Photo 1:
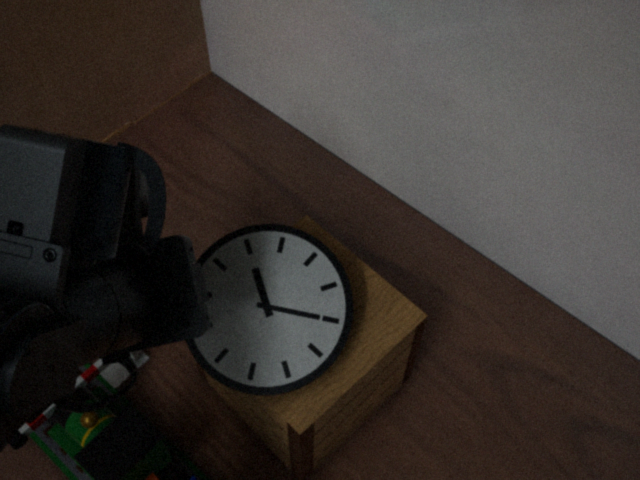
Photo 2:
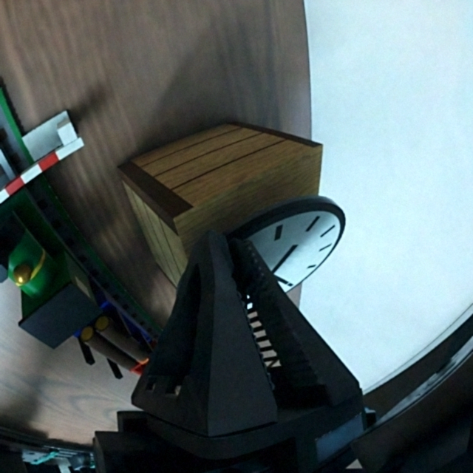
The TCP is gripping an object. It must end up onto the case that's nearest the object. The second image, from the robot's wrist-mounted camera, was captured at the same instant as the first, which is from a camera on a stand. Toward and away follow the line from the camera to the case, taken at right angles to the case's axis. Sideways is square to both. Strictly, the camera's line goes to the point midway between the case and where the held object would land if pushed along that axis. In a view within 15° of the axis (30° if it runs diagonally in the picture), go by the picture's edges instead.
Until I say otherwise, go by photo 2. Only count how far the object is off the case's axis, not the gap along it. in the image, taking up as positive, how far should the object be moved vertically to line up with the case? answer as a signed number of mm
+14.4 mm
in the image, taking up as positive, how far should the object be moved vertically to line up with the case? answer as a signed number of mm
+14.4 mm
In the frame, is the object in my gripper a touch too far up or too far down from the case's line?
down
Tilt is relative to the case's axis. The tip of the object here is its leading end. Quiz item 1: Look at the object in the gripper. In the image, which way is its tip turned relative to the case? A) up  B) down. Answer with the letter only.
A
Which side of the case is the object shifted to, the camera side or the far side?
The camera side, 25.6 mm.
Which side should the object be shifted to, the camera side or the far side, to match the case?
The far side, 25.6 mm.
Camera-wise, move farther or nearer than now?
Farther
